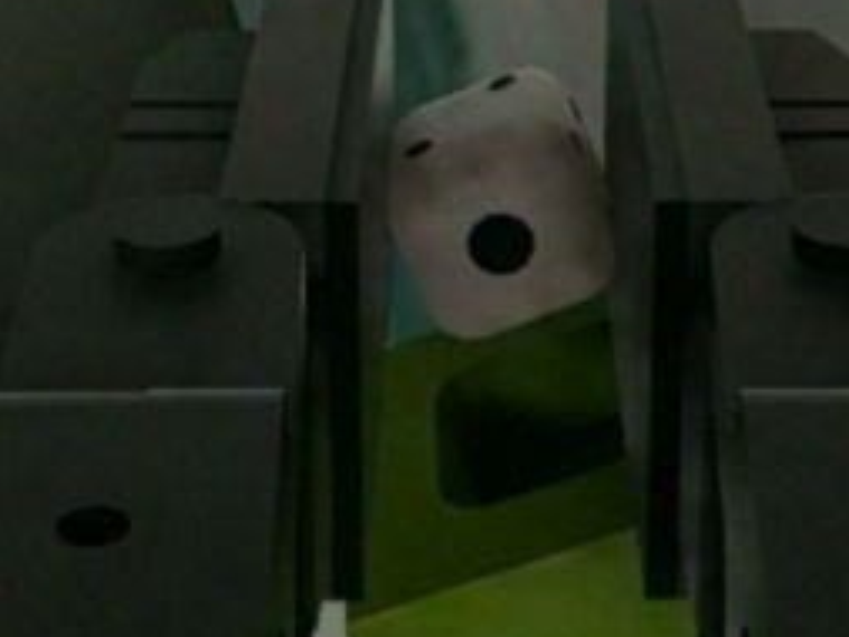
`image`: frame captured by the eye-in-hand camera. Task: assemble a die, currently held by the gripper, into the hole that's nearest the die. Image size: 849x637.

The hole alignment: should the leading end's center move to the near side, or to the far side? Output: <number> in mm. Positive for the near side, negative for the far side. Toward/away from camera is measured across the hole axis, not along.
+3
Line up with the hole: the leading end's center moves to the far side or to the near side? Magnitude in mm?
near side, 3 mm
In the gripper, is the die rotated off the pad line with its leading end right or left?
right
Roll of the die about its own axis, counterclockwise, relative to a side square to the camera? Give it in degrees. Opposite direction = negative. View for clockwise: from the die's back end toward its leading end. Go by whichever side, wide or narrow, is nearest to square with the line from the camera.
-9
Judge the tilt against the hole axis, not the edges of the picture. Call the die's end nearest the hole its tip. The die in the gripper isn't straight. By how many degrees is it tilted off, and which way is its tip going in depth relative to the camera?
10°, tip toward the camera
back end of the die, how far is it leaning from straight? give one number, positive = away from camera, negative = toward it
+10°
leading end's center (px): (539, 286)
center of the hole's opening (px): (543, 410)
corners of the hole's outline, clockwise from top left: (432, 377), (640, 306), (663, 446), (439, 521)
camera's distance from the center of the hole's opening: 16.9 cm
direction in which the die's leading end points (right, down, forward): [0.39, 0.87, 0.30]
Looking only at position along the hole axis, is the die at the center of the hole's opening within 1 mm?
no
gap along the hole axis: 6 mm
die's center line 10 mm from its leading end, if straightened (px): (480, 158)
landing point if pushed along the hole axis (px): (575, 365)
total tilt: 10 degrees
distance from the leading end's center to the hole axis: 4 mm
